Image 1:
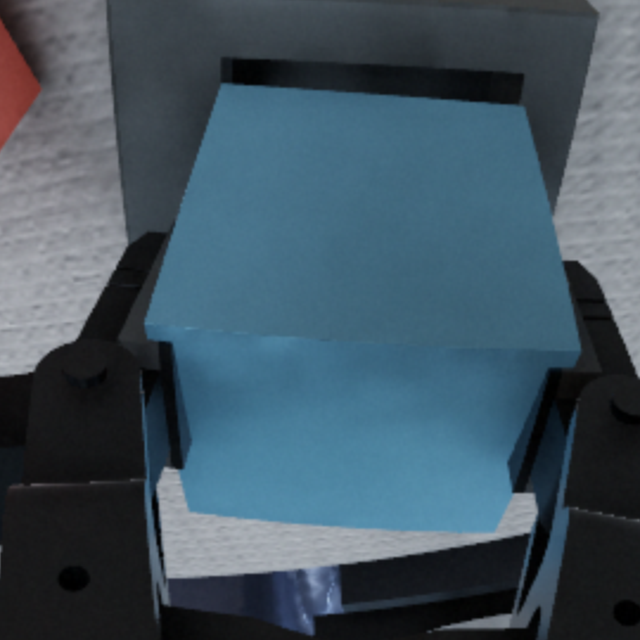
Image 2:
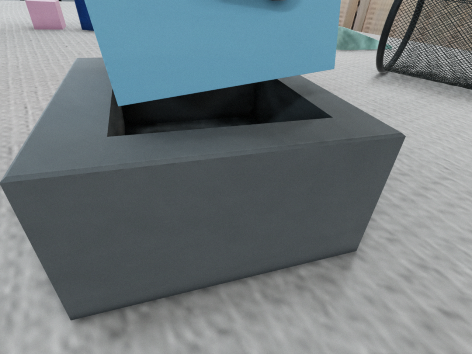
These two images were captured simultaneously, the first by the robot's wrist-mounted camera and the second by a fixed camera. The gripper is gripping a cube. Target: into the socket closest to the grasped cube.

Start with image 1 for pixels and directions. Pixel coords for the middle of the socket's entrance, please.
[363, 194]
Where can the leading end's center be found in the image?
[363, 210]
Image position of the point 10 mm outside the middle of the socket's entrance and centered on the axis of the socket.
[367, 225]
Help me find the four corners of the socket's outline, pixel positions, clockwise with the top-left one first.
[220, 57], [525, 71], [477, 302], [225, 296]
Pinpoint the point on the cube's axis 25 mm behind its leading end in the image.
[358, 315]
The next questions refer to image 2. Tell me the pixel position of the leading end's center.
[209, 67]
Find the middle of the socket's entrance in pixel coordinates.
[207, 89]
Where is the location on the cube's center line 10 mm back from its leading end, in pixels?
[204, 29]
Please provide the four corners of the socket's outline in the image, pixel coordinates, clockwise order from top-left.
[114, 69], [258, 65], [334, 117], [106, 136]
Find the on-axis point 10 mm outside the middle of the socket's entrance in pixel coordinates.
[207, 54]
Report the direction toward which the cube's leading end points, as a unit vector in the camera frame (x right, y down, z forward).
[0.09, 0.84, 0.53]
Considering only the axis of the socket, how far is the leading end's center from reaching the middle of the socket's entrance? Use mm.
6.3 mm
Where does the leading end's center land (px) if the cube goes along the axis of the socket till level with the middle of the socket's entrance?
[209, 89]
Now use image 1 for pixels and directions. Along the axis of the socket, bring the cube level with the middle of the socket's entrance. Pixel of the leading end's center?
[361, 191]
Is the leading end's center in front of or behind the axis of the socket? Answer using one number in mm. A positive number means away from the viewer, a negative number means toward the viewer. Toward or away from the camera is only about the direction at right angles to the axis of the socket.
-0.8
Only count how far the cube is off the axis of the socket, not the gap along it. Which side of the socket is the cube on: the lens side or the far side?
the lens side
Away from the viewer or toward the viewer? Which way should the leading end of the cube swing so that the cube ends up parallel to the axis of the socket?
Away
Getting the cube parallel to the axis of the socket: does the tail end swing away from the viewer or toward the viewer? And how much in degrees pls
Toward, 5.9°
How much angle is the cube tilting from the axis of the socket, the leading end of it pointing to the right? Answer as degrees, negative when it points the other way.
5.7
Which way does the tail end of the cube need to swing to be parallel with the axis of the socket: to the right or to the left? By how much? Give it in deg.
Right, 5.7°
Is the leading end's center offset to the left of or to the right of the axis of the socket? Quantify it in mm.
Left, 0.3 mm
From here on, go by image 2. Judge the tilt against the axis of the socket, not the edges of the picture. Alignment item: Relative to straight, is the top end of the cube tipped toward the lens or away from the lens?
The top end is tipped 3.0° away from the lens.
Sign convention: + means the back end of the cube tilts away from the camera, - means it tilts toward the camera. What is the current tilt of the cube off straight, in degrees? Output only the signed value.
+3.0
